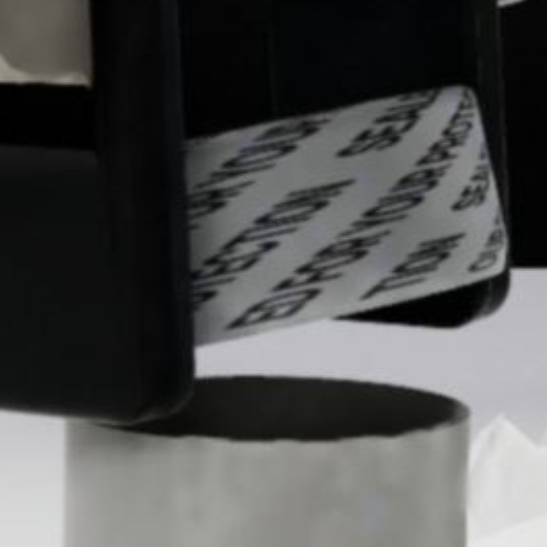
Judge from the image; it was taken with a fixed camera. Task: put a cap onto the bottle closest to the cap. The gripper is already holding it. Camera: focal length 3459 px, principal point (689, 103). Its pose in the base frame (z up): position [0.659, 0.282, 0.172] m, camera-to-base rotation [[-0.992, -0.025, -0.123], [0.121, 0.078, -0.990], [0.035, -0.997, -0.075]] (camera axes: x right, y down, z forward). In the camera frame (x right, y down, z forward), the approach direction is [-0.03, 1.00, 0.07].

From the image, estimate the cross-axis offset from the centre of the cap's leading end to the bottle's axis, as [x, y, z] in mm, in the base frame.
[1.0, 5.2, 0.0]

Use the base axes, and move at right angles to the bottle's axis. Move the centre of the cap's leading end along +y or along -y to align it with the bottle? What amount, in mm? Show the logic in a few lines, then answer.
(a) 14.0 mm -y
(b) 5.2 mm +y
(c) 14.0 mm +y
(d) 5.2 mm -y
Move right ≈ -1.0 mm, along [-1.00, 0.01, 0.00]
Move to the far side ≈ -5.2 mm, along [-0.01, -1.00, 0.00]
y: -1.0 × 0.01 + -5.2 × -1.0 = 5.2 mm
So: b

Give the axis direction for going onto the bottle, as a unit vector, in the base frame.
[0.00, 0.00, -1.00]

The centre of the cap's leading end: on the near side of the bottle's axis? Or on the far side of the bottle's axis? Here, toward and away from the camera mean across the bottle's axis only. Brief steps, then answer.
Bottom at (283, 320), bottle at (269, 407)
Gap along the axis ≈ 6.6 mm
Pushed straight on, it lands at (281, 397)
Its miss has a component of 10.2 px to the far side
Scale that way ≈ 1.95 px/mm
Offset = 10.2 / 1.95 = 5.2 mm
So: Far side

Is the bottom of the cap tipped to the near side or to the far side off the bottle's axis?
Near side

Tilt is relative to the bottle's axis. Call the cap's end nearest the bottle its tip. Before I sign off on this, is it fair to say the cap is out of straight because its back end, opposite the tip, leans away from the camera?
Yes

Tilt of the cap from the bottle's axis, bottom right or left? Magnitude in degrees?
Right, 14°

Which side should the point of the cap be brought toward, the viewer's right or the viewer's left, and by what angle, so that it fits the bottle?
The viewer's left, 14°

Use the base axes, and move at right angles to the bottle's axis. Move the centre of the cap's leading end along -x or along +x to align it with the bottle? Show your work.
Move right ≈ -1.0 mm, along [-1.00, 0.01, 0.00]
Move to the far side ≈ -5.2 mm, along [-0.01, -1.00, 0.00]
x: -1.0 × -1.0 + -5.2 × -0.01 = 1.1 mm
So: +x

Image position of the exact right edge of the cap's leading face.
(509, 270)

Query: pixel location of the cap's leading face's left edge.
(54, 371)

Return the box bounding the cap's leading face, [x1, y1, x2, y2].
[54, 270, 509, 372]

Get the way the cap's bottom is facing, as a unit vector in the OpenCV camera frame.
[0.21, 0.98, 0.00]

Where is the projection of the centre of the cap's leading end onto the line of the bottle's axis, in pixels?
(271, 328)
